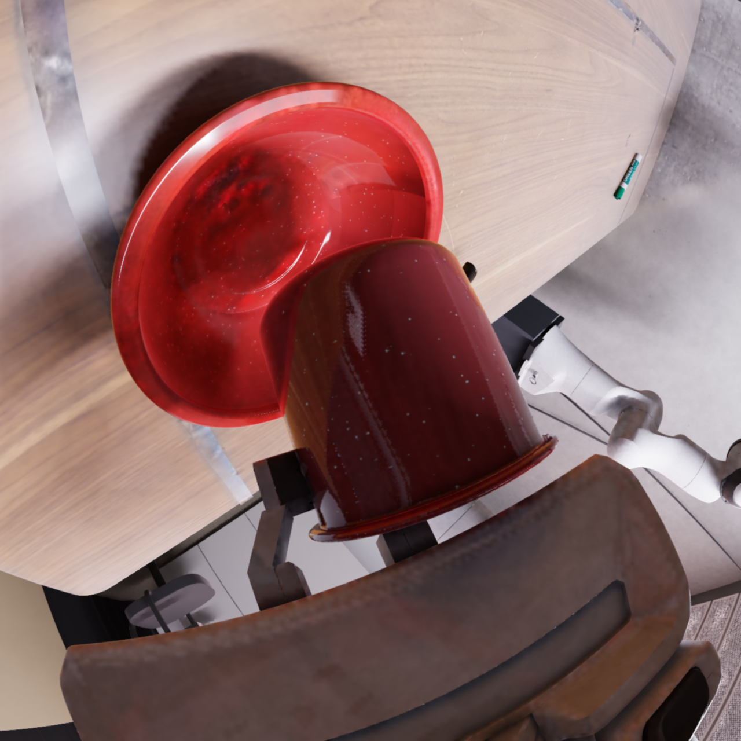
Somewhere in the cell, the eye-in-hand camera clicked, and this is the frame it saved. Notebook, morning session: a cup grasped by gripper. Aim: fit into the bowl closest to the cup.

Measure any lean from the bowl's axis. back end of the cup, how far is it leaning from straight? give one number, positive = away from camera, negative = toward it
+9°
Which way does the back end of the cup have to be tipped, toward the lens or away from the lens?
Toward the lens
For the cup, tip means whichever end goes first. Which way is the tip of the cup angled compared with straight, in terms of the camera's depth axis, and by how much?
Toward the camera, 9°
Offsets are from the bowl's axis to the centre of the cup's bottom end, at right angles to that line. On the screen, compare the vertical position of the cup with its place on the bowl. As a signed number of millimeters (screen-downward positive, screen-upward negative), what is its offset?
-7.9 mm
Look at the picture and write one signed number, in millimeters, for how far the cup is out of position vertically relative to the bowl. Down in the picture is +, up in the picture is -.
-7.9 mm
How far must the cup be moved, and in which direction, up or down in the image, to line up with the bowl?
7.9 mm down
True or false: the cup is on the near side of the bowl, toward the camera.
False
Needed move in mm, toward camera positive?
2.2 mm
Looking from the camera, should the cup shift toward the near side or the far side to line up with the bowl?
Near side
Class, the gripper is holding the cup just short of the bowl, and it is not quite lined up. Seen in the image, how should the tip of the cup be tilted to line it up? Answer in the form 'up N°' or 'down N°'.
down 26°
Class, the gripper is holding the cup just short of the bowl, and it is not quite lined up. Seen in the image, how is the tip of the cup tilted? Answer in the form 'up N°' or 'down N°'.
up 26°
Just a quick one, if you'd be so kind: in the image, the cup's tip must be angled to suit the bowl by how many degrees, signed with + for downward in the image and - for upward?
+26°
